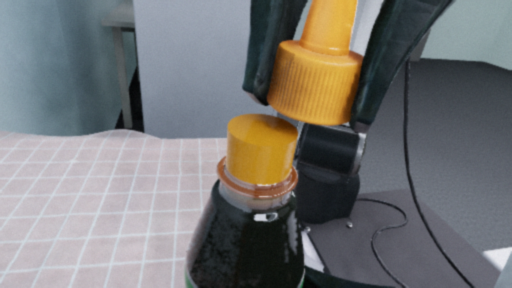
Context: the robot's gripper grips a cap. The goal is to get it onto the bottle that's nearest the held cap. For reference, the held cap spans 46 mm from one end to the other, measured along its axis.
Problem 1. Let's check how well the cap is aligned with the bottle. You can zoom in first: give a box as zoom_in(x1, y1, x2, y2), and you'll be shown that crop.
zoom_in(210, 0, 460, 250)
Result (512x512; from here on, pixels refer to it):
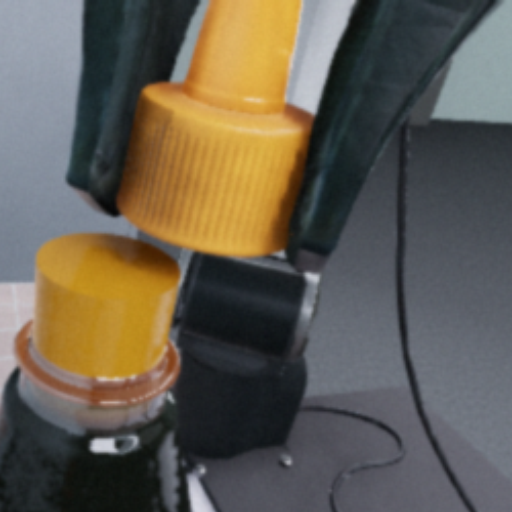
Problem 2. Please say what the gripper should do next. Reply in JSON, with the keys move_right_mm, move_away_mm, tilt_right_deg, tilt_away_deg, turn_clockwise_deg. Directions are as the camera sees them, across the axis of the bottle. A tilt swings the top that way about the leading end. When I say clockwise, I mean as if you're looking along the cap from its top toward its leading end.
{"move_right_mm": -15.1, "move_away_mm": -7.6, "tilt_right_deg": -2, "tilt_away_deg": 0, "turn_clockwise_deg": 0}
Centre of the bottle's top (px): (108, 262)
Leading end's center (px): (203, 217)
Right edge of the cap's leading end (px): (293, 234)
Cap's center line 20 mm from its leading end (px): (232, 102)
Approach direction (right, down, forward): [-0.11, 0.86, 0.50]
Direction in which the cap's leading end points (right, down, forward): [-0.14, 0.86, 0.49]
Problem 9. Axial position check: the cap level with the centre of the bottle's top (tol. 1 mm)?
No
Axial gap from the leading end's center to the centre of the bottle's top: 8 mm
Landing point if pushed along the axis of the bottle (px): (195, 258)
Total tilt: 2 deg
